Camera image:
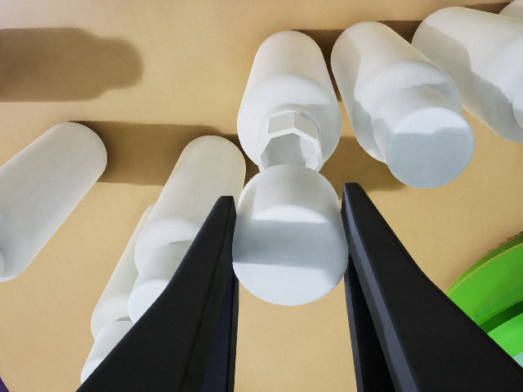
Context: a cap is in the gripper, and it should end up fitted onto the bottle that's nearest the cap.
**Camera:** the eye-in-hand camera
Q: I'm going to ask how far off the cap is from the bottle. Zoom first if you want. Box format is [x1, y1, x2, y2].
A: [200, 110, 400, 310]
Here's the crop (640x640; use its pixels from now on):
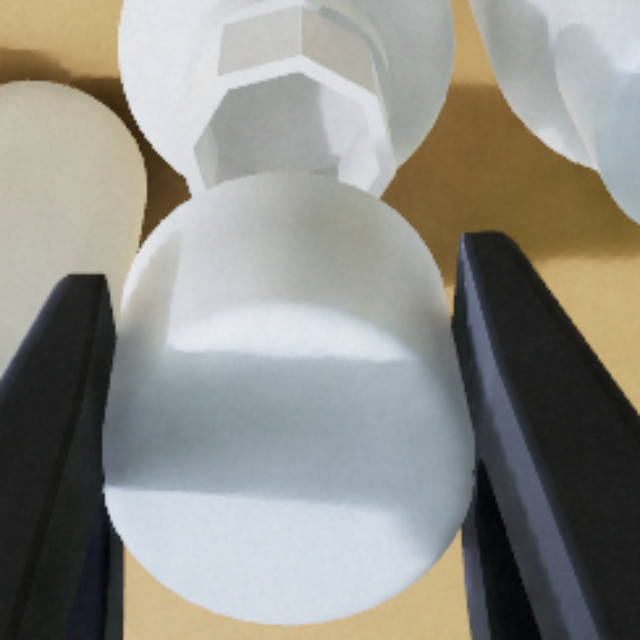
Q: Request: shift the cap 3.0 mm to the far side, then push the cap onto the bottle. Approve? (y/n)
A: No. That move goes the wrong way. Shift the cap 3.0 mm to the near side. Then guide it straight on.
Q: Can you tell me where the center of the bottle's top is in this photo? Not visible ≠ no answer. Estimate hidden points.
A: (286, 159)
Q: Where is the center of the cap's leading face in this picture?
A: (283, 320)
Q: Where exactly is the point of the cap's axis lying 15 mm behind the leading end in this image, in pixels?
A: (285, 418)
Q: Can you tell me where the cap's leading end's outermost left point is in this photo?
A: (121, 320)
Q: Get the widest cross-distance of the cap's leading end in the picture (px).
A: 325
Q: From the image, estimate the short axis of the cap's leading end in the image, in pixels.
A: 286
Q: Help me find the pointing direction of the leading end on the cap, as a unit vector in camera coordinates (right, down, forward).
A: [0.04, -0.43, 0.90]
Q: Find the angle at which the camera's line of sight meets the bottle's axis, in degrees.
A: 22.5
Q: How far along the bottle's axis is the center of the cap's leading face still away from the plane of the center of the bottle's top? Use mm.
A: 25.5 mm
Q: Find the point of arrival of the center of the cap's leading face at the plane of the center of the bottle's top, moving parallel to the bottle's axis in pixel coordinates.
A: (283, 189)
